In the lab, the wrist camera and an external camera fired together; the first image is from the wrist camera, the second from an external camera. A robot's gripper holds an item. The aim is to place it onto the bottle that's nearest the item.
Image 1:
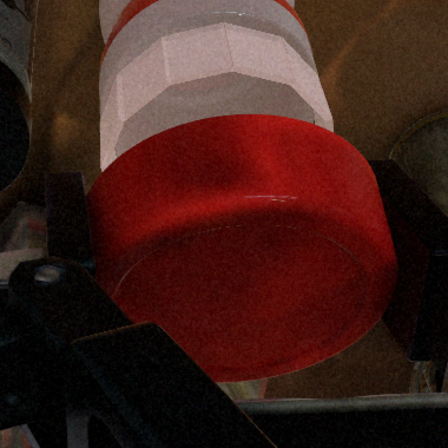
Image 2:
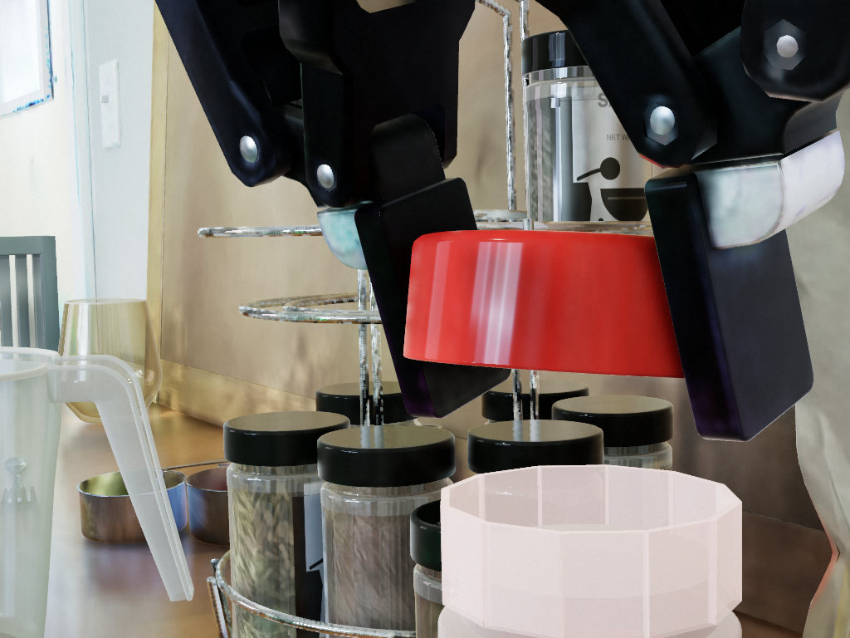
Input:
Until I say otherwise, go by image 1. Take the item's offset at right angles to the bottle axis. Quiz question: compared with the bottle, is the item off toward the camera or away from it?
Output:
Toward it
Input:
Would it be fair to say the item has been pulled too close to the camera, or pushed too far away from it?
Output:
pulled
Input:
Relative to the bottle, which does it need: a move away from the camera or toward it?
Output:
away
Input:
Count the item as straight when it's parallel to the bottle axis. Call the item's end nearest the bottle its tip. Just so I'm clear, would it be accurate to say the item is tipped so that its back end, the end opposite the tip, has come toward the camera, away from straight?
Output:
No
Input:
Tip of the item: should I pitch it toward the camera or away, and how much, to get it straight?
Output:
Away, 7°
